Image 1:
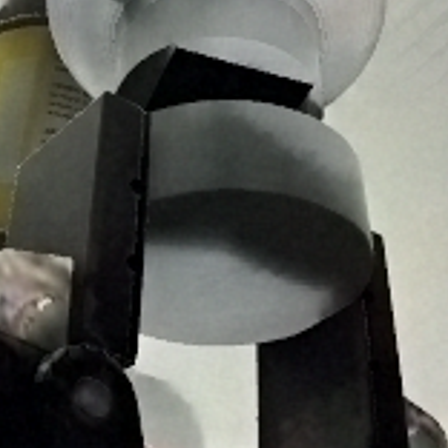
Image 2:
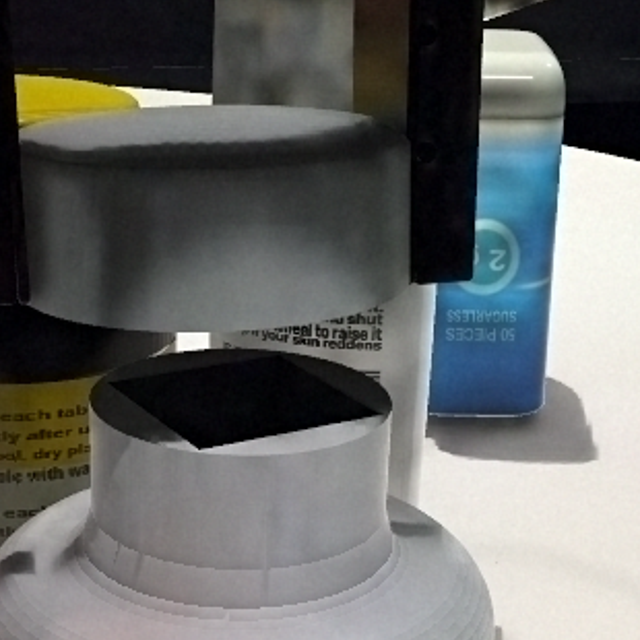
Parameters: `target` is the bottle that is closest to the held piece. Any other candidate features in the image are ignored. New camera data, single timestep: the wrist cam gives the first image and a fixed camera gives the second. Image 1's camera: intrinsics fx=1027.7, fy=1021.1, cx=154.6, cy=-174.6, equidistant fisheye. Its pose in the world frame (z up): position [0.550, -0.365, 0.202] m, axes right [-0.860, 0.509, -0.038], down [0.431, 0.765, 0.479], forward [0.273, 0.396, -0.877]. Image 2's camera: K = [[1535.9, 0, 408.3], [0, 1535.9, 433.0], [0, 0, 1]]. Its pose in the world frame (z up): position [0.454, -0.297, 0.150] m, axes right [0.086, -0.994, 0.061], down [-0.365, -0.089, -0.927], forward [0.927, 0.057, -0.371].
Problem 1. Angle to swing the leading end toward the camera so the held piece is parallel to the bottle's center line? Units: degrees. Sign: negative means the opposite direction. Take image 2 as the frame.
-2
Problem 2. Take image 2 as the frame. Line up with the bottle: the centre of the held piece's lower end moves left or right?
Right
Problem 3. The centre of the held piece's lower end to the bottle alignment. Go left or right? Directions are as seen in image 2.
Right
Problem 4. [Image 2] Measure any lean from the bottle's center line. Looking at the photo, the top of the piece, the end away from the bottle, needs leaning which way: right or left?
right
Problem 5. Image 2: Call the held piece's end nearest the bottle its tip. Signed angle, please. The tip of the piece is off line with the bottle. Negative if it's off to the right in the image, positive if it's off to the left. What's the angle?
-3°
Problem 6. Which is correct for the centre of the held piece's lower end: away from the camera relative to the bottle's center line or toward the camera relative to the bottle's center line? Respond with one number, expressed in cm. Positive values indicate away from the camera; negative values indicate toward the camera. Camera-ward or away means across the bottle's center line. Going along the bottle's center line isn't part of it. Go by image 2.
0.19
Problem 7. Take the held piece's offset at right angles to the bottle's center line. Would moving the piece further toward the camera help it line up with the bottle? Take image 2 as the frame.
Yes
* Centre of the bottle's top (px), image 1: x=218, y=115
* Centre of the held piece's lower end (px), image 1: x=222, y=192
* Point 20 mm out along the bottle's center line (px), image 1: x=219, y=220
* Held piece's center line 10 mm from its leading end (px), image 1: x=223, y=251
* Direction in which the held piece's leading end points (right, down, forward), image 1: [0.03, -0.53, 0.85]
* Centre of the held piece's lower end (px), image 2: x=215, y=277
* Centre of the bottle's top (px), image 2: x=242, y=397
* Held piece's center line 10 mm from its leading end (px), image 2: x=211, y=178
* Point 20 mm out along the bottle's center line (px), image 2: x=246, y=205
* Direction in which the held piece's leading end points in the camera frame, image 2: [0.00, 0.94, 0.34]
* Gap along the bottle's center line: 1.21 cm
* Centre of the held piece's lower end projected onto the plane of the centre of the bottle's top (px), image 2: x=213, y=390
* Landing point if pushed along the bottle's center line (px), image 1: x=221, y=131
